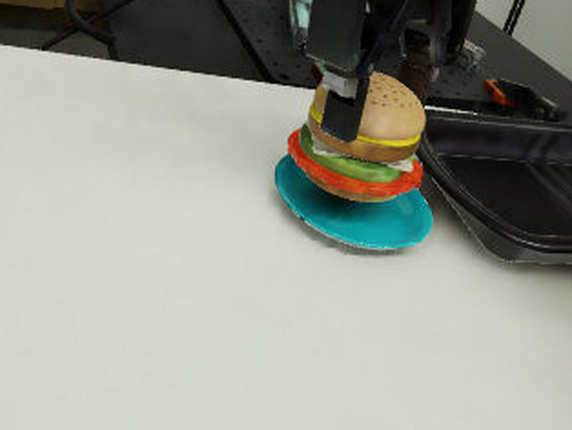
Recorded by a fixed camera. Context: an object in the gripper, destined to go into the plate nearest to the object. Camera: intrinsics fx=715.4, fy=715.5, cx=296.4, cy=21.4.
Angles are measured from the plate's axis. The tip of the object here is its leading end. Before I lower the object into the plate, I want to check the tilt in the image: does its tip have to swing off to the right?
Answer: No
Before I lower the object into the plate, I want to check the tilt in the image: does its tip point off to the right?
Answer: Yes
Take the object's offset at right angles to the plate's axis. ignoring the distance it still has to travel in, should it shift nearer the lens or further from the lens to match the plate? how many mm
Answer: nearer the lens, 3 mm
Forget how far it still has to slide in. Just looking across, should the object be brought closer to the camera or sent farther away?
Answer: closer
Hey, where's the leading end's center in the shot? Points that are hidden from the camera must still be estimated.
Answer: (350, 175)
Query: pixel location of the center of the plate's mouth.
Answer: (354, 192)
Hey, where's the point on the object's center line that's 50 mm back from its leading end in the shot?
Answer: (370, 101)
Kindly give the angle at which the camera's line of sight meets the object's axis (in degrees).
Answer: 64°
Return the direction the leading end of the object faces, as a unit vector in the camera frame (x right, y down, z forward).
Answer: [-0.22, 0.94, 0.27]
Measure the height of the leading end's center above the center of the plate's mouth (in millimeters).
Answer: 8 mm
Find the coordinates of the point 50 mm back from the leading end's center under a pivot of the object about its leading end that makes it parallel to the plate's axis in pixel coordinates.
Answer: (375, 105)
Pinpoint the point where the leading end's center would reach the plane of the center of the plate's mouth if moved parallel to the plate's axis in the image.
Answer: (346, 186)
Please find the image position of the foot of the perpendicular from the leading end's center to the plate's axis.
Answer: (358, 181)
